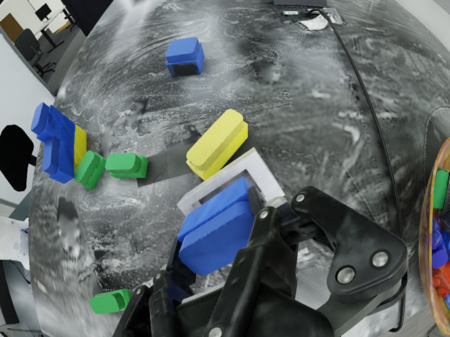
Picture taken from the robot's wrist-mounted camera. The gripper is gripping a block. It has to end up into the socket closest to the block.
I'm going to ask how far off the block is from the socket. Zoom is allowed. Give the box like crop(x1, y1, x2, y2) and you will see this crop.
crop(130, 140, 280, 290)
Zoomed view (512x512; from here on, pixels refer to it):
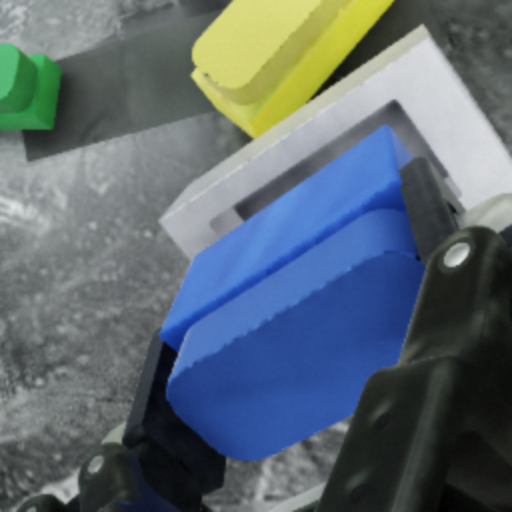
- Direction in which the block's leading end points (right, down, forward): [0.03, -0.24, 0.97]
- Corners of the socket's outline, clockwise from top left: (207, 222), (395, 97), (464, 195), (276, 308)
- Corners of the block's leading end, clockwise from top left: (191, 257), (387, 122), (458, 216), (265, 338)
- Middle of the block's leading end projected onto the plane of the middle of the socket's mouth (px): (328, 214)
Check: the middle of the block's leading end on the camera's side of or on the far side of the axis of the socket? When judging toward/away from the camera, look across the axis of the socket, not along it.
Far side
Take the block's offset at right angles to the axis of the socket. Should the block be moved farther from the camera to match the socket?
No
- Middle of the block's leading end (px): (322, 239)
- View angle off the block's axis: 26 deg
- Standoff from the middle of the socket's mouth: 17 mm
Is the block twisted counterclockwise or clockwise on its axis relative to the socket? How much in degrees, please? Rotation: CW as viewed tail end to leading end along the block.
Counterclockwise, 1 deg
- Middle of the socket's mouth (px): (332, 210)
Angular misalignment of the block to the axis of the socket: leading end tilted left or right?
Left
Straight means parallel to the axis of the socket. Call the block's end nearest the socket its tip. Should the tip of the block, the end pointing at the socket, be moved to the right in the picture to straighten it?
Yes
